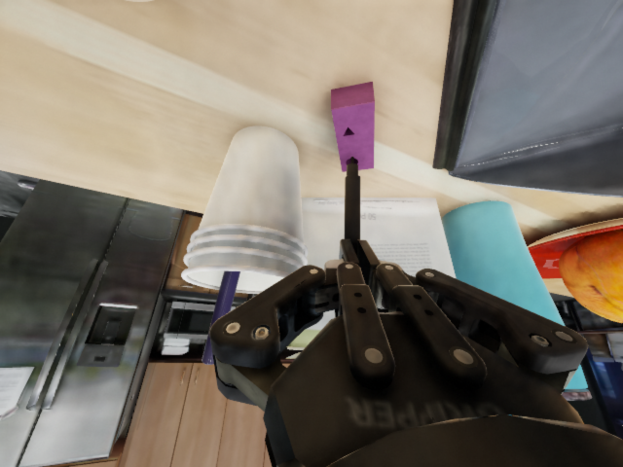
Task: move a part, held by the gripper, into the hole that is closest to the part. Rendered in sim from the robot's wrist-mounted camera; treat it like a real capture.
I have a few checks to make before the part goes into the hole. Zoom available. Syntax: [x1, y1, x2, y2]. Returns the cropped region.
[300, 110, 400, 210]
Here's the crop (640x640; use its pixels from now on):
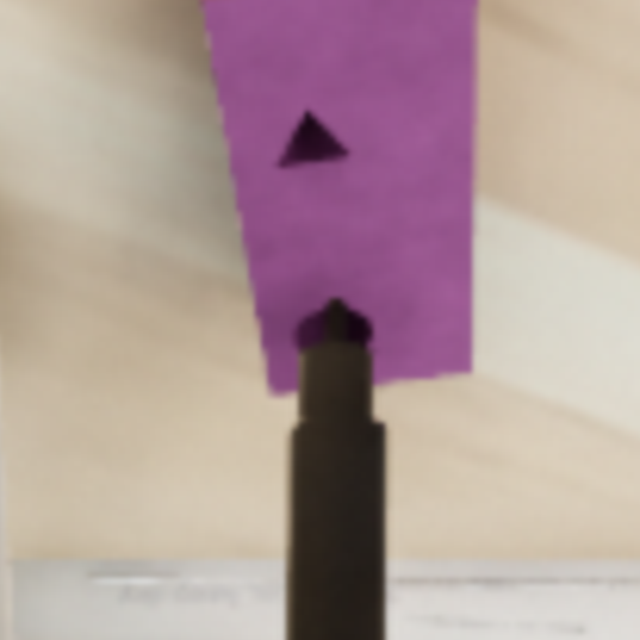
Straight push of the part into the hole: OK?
No. Swing the part's tail end 2.8 degrees right and 17.0 degrees closer to the camera, pivoting on its leading end. Shift the part 0.6 mm left and 9.4 mm farther from the camera. Then push it straight in.
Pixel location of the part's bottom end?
(335, 298)
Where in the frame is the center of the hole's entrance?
(332, 334)
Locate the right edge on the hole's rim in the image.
(372, 330)
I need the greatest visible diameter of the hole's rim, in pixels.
80 px
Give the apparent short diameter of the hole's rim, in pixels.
52 px
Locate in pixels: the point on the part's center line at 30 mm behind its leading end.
(334, 554)
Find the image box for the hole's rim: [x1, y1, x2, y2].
[293, 307, 372, 360]
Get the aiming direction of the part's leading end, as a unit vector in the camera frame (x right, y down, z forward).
[0.03, -0.99, 0.11]
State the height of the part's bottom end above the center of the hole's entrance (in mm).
2.9 mm
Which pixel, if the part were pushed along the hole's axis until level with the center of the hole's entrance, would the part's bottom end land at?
(334, 279)
